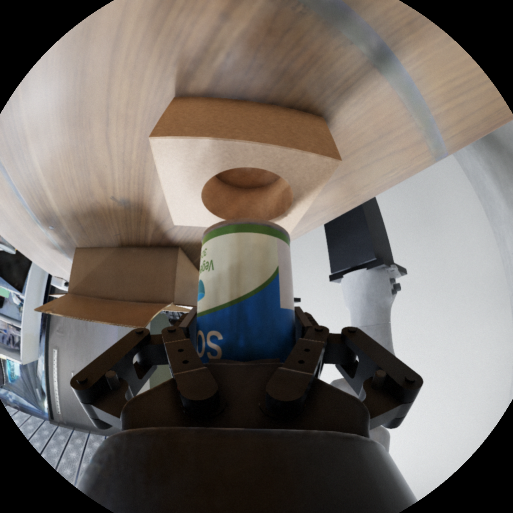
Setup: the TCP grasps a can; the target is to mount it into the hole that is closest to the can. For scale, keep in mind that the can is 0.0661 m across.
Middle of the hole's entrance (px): [247, 200]
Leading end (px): [245, 241]
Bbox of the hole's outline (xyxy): [201, 167, 293, 223]
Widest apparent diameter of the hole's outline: 92 px
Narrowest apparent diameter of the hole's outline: 56 px
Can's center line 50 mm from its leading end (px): [245, 308]
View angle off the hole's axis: 53 degrees
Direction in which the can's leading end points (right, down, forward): [-0.01, -0.93, 0.37]
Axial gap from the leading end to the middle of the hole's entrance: 25.0 mm
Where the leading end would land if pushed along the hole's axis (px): [246, 213]
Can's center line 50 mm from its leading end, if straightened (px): [245, 308]
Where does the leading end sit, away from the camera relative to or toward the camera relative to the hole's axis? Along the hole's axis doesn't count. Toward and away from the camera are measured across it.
Away
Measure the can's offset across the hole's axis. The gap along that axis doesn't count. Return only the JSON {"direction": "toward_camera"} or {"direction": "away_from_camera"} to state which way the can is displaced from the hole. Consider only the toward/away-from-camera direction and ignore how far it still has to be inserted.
{"direction": "away_from_camera"}
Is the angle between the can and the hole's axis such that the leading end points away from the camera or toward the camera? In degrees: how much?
Away, 1 degree
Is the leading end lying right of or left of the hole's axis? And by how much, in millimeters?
Left, 0.2 mm
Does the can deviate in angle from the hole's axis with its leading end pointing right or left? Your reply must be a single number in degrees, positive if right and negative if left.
-1
